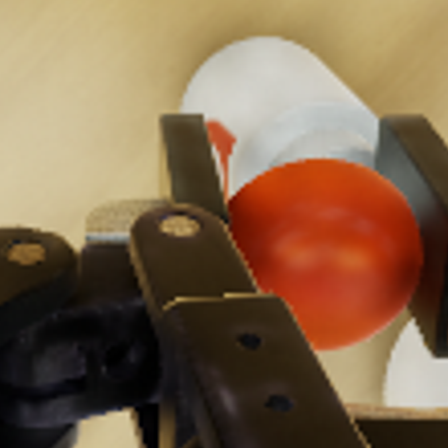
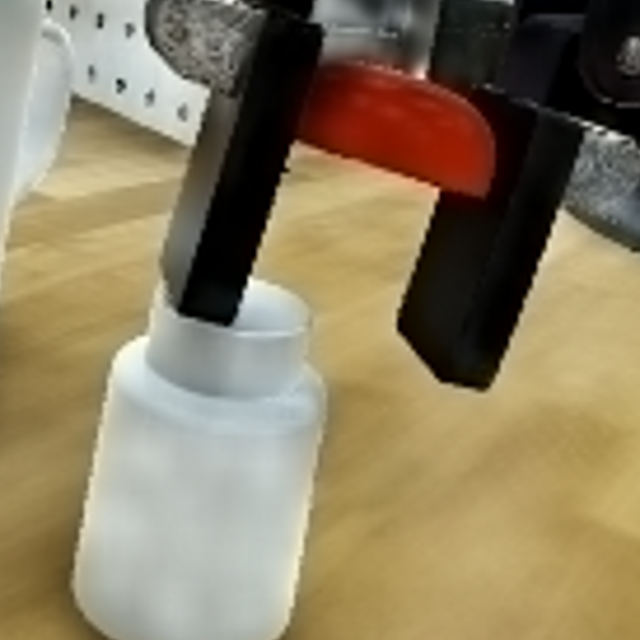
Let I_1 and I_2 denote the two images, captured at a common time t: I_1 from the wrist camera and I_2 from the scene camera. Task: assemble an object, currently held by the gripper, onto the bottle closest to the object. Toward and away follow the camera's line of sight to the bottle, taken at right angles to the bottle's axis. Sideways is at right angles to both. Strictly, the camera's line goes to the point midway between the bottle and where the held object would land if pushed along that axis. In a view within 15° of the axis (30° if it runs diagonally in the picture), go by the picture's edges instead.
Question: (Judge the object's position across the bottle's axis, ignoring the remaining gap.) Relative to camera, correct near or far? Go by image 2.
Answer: Far
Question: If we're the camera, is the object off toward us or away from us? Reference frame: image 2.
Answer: toward us
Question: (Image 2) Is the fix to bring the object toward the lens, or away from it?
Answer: Away from the lens, 1 mm.
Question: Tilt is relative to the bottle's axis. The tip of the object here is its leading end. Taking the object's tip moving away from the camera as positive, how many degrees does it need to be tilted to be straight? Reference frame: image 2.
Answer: 10°
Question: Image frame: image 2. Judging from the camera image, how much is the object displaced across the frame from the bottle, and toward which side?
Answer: 15 mm toward the right
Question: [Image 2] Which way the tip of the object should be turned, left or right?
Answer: It should be turned to the right.
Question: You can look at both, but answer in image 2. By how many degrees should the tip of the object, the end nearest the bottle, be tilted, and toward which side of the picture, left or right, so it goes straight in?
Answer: 6° to the right
